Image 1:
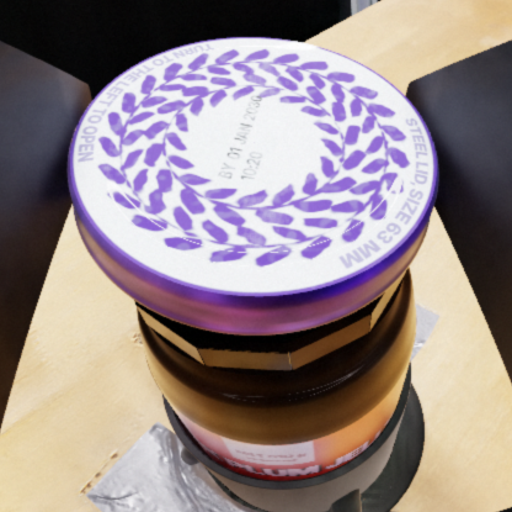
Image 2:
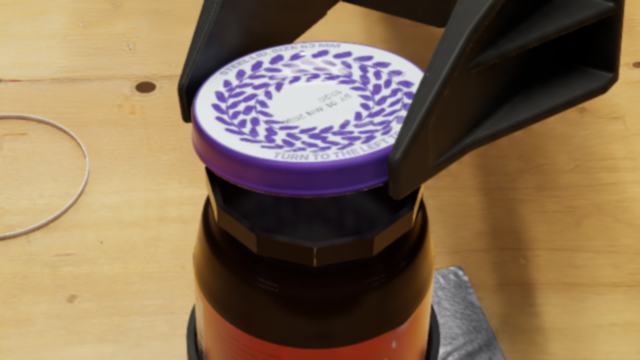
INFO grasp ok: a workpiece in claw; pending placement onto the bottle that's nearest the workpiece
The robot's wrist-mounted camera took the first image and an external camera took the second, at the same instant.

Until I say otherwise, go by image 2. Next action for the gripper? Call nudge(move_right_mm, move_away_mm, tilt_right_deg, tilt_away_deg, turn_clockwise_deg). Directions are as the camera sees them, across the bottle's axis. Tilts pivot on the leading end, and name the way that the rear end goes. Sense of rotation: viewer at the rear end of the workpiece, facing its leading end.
nudge(0.1, -0.1, 4, -9, 0)
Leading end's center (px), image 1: x=252, y=169
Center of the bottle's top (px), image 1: x=261, y=223
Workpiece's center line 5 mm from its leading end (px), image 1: x=253, y=149
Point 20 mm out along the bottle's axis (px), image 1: x=248, y=148
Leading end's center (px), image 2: x=316, y=127
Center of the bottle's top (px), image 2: x=315, y=169
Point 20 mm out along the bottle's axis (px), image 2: x=317, y=112
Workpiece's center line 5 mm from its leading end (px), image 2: x=315, y=111
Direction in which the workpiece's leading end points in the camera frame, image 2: [0.05, 0.83, 0.56]
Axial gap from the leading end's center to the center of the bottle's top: 15 mm
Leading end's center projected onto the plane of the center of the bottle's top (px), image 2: x=315, y=168
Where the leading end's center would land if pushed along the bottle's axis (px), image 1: x=262, y=223
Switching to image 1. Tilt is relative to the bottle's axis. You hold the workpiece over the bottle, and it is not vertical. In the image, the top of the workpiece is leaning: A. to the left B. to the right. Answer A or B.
B
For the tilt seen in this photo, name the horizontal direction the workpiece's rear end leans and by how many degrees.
Right, 8°
